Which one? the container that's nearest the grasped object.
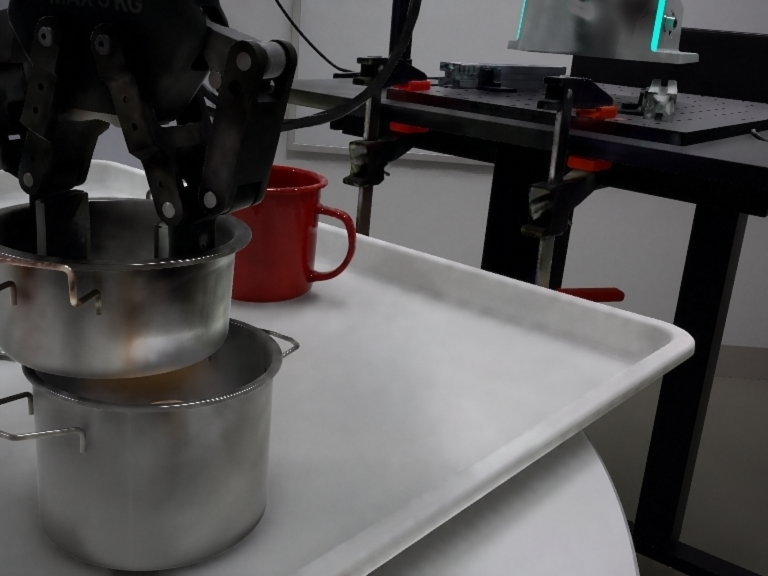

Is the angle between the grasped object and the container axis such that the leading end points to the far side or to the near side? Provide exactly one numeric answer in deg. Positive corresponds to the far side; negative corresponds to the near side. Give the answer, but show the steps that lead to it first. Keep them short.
Leading end at (116, 338)
30 mm back along its center line: (115, 264)
If it were straight, that would be at (115, 264)
The difference has a component of 0.1 px to the far side
At about 0.77 px/mm, that's 0.1 / 0.77 = 0.1 mm
Its upper end leans asin(0.1 / 30) = 0° that way
=> 0

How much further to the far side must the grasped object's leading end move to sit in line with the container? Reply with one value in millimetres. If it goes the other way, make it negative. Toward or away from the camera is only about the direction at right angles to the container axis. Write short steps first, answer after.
Leading end at (116, 338), container at (156, 351)
Gap along the axis ≈ 1.6 mm
Pushed straight in, it lands at (116, 342)
Its miss has a component of 10.7 px to the far side
Scale that way ≈ 0.98 px/mm
Offset = 10.7 / 0.98 = 10.9 mm
=> -10.9

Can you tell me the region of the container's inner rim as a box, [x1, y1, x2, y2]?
[32, 311, 273, 403]

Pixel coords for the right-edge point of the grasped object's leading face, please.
(223, 336)

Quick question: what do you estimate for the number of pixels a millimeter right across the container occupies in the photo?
2.7
